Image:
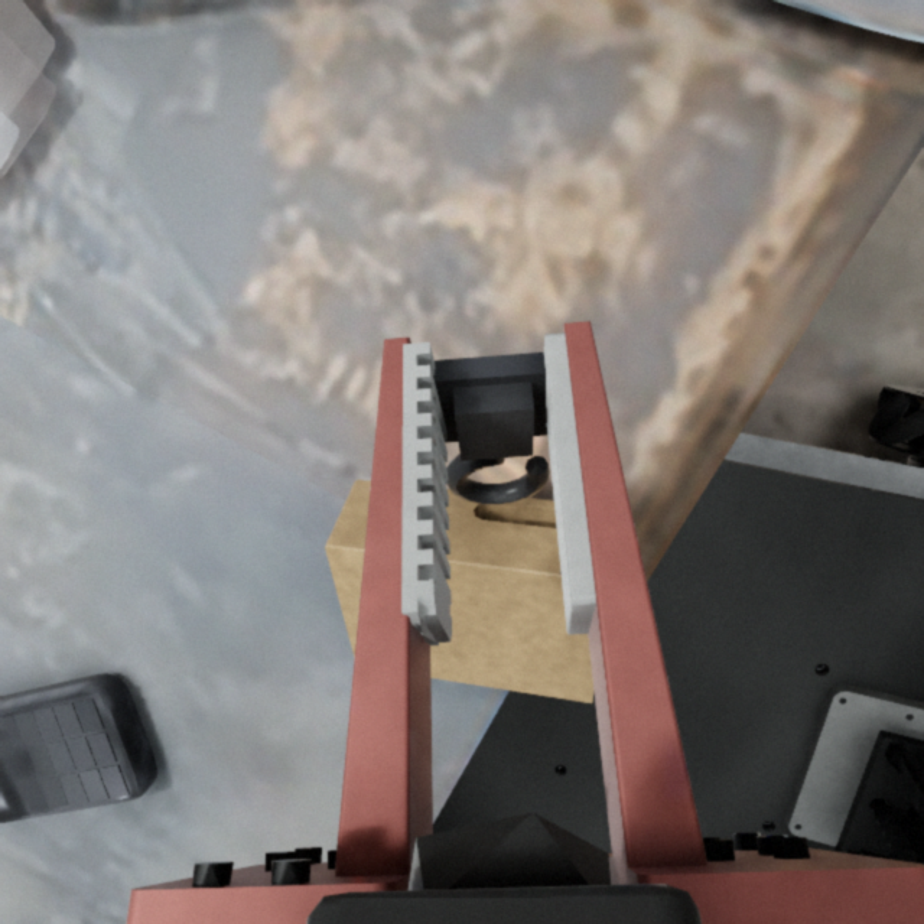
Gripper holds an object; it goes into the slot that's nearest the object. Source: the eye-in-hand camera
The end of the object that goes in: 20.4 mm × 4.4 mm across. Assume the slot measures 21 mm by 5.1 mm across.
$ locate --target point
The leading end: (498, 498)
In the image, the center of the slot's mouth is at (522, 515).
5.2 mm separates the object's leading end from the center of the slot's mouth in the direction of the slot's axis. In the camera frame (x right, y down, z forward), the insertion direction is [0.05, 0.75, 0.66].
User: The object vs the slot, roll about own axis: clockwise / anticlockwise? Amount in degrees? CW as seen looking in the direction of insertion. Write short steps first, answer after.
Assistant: Across its leading end, its midline runs from (474, 500) to (522, 497)
Matched to the slot, that would run from (474, 495) to (522, 502)
So it's rolled about 13° anticlockwise
=> 13 deg anticlockwise

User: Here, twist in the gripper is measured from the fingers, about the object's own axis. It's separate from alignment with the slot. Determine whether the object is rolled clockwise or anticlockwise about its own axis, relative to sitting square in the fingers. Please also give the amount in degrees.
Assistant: 1 deg anticlockwise

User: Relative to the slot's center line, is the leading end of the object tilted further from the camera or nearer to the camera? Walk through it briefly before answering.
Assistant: If it were straight, the object would be seen about 45° from end-on
It's seen about 27° from end-on
Its rear end leans 45 - 27 = 18° nearer to the camera, so its leading end points further from the camera
=> further

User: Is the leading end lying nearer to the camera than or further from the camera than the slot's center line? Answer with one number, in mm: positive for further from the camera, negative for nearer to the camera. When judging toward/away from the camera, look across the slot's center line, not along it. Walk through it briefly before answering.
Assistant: Leading end at (498, 498), slot at (522, 515)
Gap along the axis ≈ 5.2 mm
Pushed straight in, it lands at (498, 516)
Its miss has a component of 0.8 px nearer to the camera
Scale that way ≈ 3.46 px/mm
Offset = 0.8 / 3.46 = 0.2 mm
=> -0.2

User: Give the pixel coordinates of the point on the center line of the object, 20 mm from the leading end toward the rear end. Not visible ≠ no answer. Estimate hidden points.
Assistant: (495, 449)

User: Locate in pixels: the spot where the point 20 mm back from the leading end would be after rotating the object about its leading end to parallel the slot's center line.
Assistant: (496, 422)
